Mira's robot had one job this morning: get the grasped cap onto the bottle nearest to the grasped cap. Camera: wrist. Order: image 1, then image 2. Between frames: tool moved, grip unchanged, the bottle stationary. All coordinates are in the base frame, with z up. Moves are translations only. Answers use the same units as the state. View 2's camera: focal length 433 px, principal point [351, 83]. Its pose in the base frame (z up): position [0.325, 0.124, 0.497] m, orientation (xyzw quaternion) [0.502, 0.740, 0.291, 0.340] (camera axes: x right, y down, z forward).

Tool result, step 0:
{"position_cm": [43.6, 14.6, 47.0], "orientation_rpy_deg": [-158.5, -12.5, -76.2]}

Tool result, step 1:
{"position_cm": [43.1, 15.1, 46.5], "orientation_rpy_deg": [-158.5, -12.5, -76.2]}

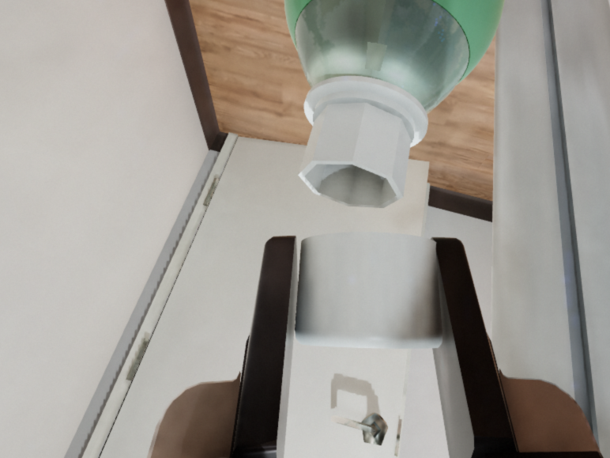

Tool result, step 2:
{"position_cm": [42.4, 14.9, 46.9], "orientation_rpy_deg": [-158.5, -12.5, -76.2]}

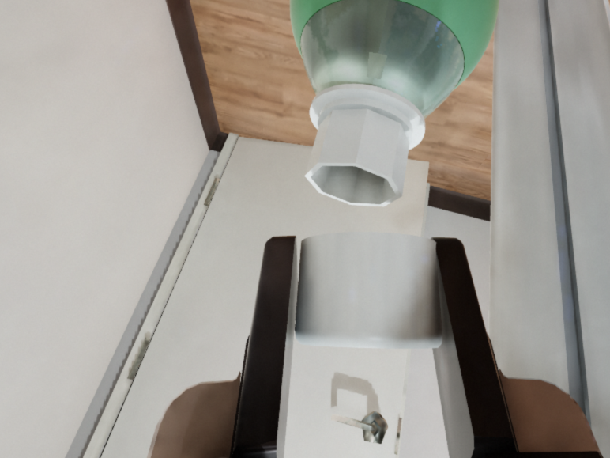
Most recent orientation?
[-158.5, -12.5, -76.2]
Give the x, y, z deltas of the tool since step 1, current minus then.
[-0.7, -0.2, 0.4]
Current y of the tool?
14.9
